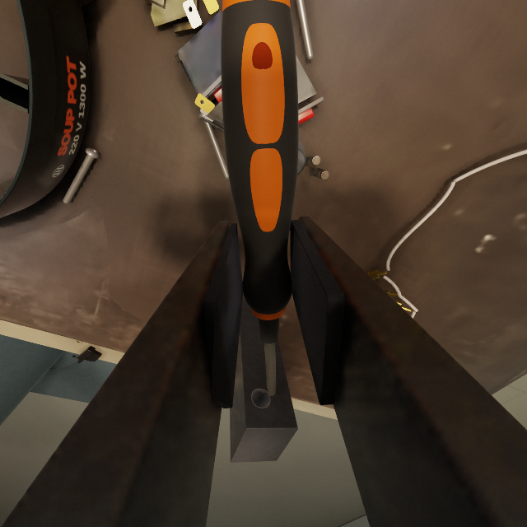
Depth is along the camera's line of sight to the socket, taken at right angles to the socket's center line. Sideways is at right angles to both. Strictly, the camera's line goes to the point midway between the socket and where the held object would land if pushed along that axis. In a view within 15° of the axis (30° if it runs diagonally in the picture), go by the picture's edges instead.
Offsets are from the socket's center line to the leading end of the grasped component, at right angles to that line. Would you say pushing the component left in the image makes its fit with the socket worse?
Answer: No
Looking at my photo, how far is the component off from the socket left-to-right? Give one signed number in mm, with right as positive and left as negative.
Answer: +5 mm
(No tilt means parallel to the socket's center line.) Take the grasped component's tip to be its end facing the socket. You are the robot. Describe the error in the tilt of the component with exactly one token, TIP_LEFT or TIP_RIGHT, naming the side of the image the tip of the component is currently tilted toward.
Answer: TIP_RIGHT
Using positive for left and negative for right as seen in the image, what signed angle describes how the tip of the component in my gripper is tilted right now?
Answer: -15.6°
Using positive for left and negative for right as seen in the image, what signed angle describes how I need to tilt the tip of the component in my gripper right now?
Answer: 15.6°
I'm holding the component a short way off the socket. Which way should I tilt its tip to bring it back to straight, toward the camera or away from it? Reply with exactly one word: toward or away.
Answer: toward
